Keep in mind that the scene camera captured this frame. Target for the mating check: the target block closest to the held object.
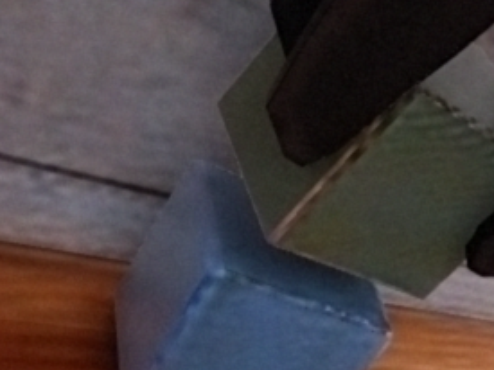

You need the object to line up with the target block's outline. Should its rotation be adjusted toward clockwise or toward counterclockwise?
It should be adjusted toward clockwise.
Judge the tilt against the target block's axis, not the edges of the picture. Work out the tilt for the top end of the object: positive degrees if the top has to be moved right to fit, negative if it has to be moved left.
-8°
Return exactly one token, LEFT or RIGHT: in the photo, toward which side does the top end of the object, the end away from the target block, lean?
RIGHT
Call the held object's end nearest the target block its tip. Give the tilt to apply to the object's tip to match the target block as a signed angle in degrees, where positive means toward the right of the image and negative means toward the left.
+8°
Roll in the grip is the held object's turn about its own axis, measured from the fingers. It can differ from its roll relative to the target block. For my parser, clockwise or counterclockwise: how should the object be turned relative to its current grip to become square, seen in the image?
clockwise
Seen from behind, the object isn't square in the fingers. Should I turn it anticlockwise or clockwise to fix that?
clockwise
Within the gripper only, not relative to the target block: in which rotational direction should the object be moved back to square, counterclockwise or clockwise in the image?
Clockwise
